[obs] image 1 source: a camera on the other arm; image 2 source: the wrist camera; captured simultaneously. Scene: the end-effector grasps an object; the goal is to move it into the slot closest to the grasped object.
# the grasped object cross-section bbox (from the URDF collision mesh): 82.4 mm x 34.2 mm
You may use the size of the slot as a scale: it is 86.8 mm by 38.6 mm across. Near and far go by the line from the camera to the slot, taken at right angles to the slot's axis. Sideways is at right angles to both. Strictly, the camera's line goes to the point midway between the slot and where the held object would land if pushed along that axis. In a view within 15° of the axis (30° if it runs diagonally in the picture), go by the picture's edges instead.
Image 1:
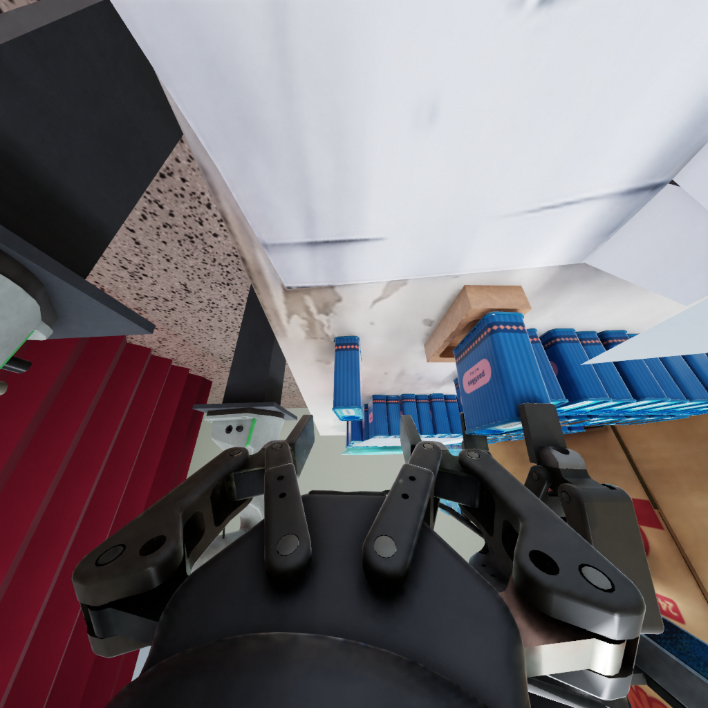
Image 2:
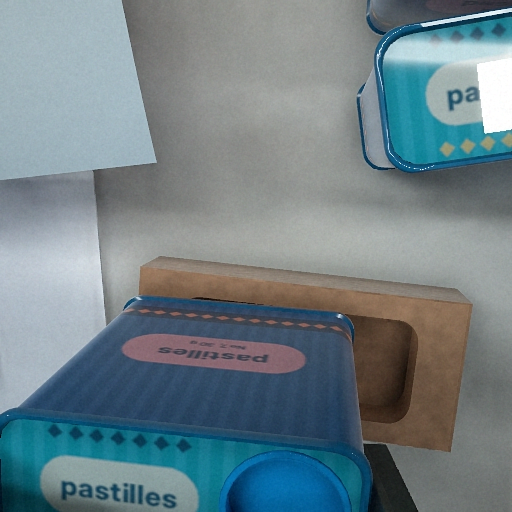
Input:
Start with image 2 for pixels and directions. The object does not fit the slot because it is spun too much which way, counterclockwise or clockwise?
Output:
counterclockwise
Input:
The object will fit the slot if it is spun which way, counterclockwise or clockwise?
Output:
clockwise
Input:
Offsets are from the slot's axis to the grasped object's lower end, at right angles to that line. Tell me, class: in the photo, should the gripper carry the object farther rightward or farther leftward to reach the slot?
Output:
It should carry it farther rightward.
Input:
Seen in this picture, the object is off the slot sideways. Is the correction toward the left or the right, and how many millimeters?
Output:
Toward the right, 21 mm
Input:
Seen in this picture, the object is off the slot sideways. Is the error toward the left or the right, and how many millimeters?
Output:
Toward the left, 21 mm
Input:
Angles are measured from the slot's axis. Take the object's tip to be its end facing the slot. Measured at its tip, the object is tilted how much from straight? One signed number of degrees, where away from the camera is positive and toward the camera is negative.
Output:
-3.6°
